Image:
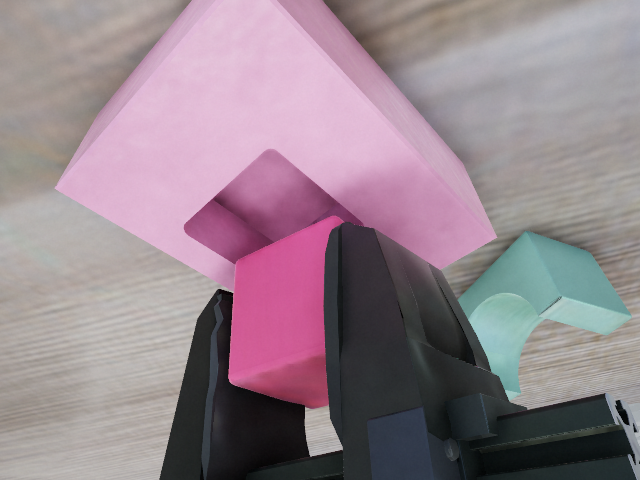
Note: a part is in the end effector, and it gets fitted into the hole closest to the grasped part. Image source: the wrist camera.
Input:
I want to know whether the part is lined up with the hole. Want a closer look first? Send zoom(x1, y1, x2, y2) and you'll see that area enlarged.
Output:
zoom(130, 90, 520, 480)
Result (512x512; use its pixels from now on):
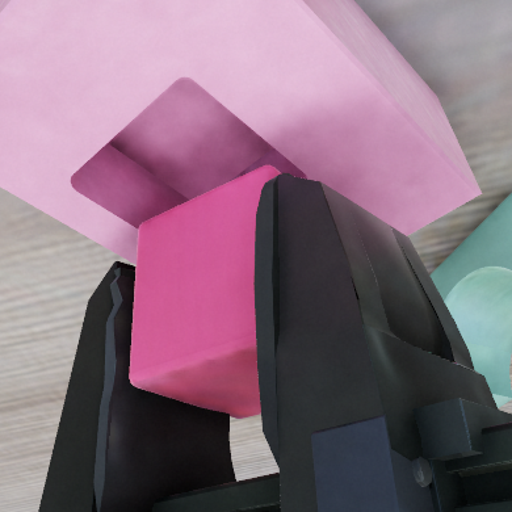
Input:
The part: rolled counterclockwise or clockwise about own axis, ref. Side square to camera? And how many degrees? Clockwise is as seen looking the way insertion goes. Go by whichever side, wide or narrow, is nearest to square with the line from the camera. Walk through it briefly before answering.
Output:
Across its leading end, its midline runs from (185, 253) to (318, 200)
Square to the camera, that would run from (167, 233) to (328, 224)
So it's rolled about 33° counterclockwise
So: Counterclockwise, 33°
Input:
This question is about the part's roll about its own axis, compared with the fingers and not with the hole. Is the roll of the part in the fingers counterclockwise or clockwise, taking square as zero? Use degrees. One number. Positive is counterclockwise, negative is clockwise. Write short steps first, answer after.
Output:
Across its leading end, its midline runs from (185, 253) to (318, 200)
Square in the fingers, that would run from (194, 258) to (309, 194)
So it's rolled about 10° clockwise
So: -10
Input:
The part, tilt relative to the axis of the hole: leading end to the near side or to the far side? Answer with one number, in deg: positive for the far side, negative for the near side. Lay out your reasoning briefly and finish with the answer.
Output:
If it were straight, the part would be seen about 47° from end-on
It's seen about 59° from end-on
Its rear end leans 59 - 47 = 12° to the far side, so its leading end points to the near side
So: -12
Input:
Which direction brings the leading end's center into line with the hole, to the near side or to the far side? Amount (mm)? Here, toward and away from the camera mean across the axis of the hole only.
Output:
Near side, 7.8 mm
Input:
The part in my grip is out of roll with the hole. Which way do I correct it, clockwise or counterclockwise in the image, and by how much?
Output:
Counterclockwise, by 7°.
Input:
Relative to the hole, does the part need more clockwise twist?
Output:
No.
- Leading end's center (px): (248, 228)
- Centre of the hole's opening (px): (191, 182)
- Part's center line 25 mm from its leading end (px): (255, 361)
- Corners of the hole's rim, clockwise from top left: (60, 181), (185, 73), (317, 184), (195, 265)
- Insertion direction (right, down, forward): [-0.05, -0.69, 0.72]
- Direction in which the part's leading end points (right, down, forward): [-0.05, -0.83, 0.56]
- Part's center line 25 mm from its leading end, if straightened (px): (255, 346)
